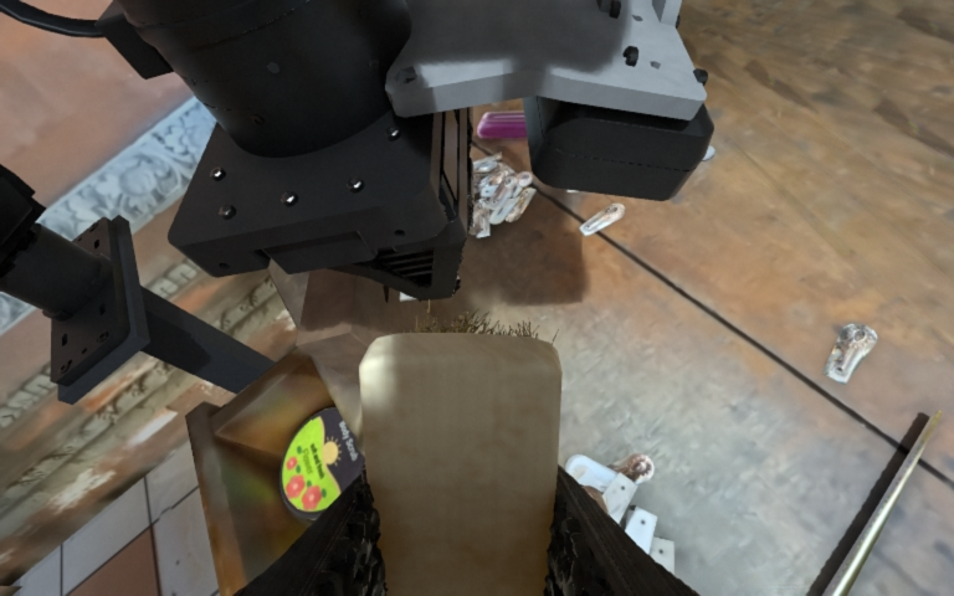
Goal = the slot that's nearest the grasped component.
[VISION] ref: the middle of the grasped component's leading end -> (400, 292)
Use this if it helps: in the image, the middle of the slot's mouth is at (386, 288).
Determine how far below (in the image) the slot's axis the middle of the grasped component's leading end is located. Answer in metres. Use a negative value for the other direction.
+0.0038

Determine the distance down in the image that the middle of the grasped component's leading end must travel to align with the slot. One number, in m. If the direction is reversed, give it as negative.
-0.0038

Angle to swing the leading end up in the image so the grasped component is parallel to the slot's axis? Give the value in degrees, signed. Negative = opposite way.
-3

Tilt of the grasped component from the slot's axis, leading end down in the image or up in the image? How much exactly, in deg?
up, 3 deg

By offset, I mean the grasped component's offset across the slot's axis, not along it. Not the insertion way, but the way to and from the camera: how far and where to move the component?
8.3 mm farther from the camera

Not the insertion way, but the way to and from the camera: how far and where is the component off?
8.3 mm too close to the camera

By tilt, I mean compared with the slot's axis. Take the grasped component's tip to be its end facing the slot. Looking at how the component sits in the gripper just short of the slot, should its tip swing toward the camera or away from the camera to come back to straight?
Its tip should swing 5° away from the camera.

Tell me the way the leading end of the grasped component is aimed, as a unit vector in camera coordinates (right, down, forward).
[-0.96, 0.19, 0.20]

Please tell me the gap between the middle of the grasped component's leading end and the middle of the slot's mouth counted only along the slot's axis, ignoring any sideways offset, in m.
0.0103 m

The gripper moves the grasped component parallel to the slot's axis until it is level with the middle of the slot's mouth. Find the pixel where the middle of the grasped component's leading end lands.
(380, 298)

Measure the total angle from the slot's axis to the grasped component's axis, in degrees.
6 deg
